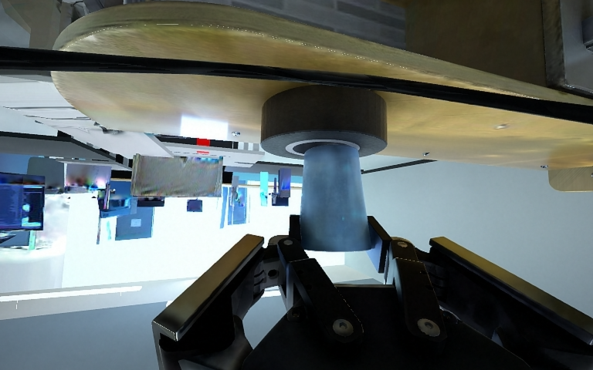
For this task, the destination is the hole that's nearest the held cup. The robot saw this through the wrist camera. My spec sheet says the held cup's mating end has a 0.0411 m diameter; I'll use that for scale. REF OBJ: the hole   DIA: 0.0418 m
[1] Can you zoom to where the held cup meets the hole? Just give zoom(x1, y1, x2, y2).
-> zoom(260, 100, 420, 260)
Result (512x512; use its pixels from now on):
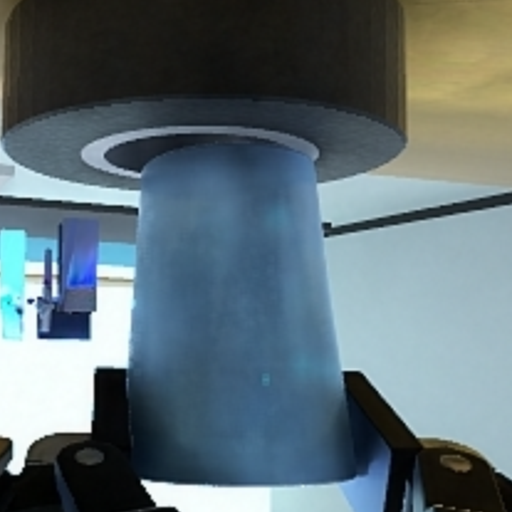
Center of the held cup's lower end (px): (226, 168)
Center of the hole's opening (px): (197, 158)
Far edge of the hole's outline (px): (199, 177)
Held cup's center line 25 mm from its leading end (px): (229, 279)
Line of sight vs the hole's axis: 77 degrees
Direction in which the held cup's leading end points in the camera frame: [0.00, -0.99, 0.15]
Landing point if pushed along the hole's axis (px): (226, 159)
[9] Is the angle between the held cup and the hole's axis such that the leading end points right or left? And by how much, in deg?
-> 2 degrees left
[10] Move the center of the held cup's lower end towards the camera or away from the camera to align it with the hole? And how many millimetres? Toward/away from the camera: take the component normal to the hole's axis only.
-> Can't tell exactly from this view: probably between 10.0 mm towards and 0.0 mm. I'd look again from closer, or from another side.
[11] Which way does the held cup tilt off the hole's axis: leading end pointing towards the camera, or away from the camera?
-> Away
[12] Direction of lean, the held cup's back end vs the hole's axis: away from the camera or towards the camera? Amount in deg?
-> 4 degrees towards
